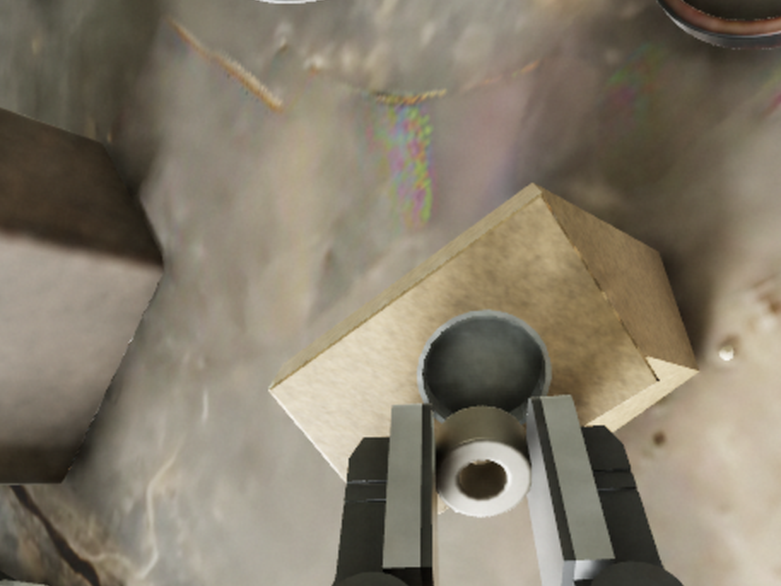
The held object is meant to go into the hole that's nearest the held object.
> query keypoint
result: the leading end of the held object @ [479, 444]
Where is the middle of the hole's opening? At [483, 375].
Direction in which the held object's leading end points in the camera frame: [0.03, -0.59, 0.81]
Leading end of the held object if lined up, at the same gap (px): [484, 381]
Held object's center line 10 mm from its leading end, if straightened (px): [481, 468]
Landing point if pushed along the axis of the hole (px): [479, 437]

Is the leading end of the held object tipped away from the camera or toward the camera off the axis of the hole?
Toward

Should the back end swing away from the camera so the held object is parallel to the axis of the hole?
No

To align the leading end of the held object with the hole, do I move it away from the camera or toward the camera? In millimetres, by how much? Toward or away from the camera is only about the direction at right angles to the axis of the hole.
11.9 mm toward
